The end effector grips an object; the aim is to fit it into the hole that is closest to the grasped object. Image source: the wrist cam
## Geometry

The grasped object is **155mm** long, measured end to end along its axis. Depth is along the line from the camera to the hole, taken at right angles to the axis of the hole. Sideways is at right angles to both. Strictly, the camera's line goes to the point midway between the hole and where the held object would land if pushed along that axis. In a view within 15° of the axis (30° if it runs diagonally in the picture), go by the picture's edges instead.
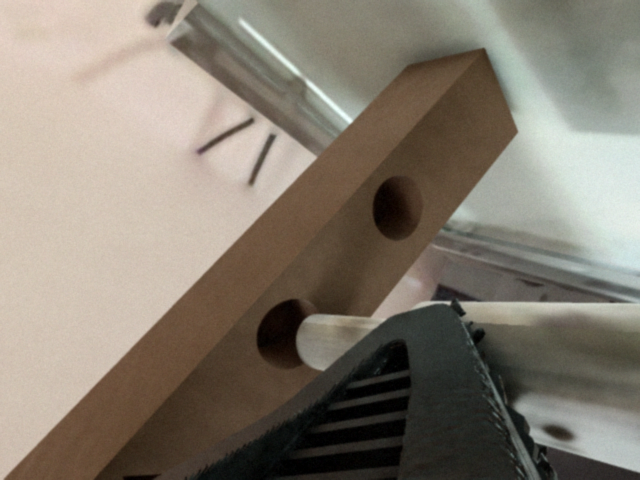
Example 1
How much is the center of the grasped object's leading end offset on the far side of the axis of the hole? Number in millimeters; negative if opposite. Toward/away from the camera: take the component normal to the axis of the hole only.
7
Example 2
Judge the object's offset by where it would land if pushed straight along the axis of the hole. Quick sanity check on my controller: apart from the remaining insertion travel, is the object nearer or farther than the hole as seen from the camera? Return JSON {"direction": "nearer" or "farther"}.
{"direction": "farther"}
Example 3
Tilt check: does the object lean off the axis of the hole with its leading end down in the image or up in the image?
Down
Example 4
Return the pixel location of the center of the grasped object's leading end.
(317, 341)
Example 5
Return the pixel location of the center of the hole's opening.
(290, 334)
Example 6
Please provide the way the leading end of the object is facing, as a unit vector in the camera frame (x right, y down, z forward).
[-0.59, 0.10, 0.80]
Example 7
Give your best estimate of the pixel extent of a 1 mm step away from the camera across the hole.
2.7
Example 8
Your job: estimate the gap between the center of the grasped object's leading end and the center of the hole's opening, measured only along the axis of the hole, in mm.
4
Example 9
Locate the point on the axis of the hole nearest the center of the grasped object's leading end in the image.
(298, 339)
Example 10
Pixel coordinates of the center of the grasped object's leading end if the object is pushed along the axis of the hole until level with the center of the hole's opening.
(310, 336)
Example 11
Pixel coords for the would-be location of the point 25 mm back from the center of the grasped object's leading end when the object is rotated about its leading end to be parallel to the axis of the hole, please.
(370, 374)
